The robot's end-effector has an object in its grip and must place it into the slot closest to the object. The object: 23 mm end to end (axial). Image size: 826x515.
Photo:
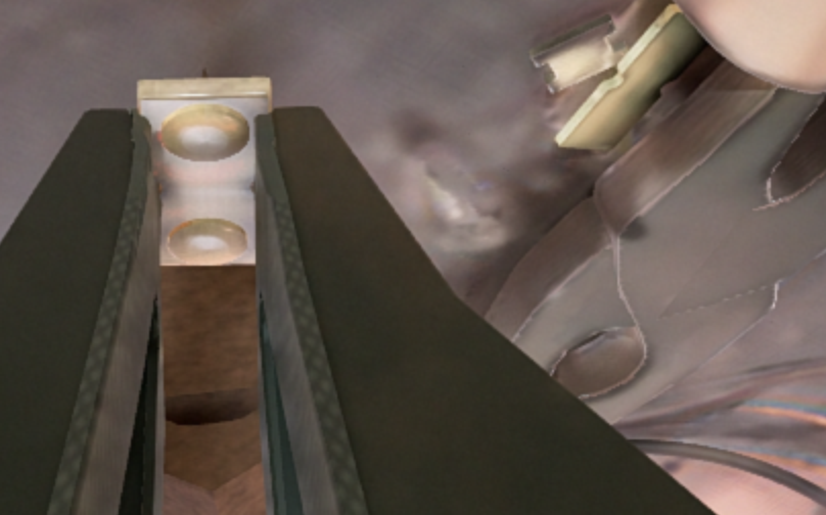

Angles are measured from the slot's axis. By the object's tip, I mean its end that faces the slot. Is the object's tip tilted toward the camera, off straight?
No.

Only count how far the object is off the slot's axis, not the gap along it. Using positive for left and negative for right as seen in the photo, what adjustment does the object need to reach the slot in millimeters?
+3.2 mm

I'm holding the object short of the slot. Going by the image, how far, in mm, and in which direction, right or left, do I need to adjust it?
3.2 mm, left

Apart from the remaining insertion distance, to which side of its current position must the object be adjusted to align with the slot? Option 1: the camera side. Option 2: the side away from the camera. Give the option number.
2

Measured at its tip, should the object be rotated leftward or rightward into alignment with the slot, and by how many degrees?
Rightward, 7°

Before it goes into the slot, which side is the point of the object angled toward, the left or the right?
It's angled toward the left.

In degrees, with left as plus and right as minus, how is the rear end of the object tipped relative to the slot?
-7°
